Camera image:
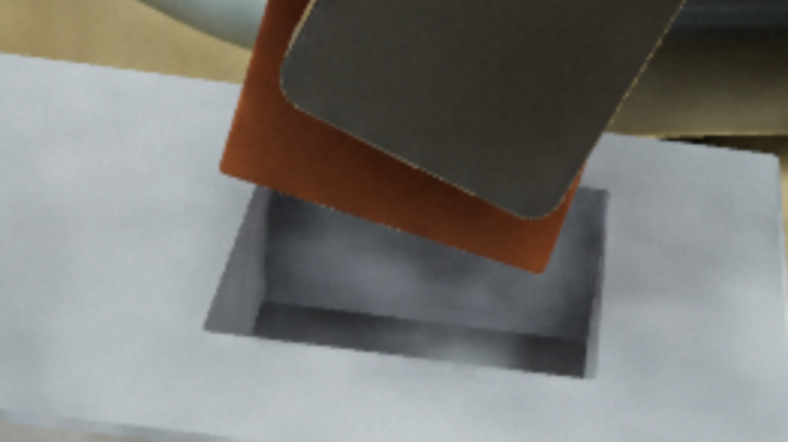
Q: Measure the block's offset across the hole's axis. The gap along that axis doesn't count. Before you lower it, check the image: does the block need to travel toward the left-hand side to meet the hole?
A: No

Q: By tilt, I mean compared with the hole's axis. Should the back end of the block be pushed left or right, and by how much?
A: Left, 12°

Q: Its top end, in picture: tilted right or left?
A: right

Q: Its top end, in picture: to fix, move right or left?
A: left

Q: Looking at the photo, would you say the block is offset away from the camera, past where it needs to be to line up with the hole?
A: Yes
